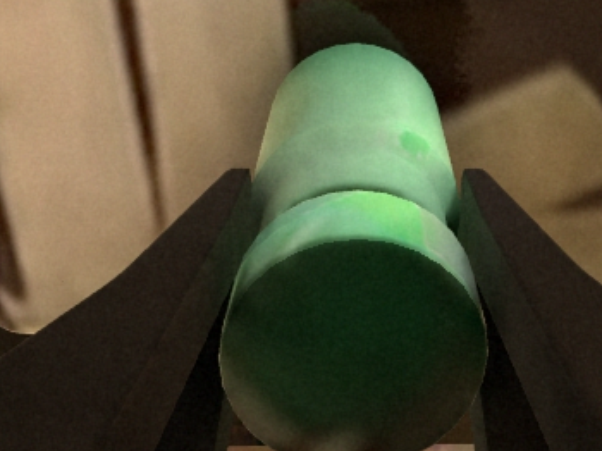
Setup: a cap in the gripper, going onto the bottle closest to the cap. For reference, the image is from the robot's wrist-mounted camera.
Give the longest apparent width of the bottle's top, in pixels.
201 px
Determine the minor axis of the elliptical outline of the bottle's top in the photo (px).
176 px
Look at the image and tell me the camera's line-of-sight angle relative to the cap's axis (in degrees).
35 deg
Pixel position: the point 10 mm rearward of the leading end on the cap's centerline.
(355, 354)
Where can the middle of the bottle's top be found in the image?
(354, 274)
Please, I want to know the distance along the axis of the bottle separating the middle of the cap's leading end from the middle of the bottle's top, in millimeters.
1.9 mm
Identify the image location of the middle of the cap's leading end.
(355, 298)
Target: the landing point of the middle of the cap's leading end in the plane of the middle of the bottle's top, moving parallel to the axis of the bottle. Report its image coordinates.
(355, 289)
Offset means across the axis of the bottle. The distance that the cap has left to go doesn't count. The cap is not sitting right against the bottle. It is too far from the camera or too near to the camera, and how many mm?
Too far from the camera, by 2.1 mm.
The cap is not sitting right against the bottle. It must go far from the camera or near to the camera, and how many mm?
Near to the camera, by 2.1 mm.
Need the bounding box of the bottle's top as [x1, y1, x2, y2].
[252, 182, 453, 361]
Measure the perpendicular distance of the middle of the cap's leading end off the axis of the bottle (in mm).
2.1 mm
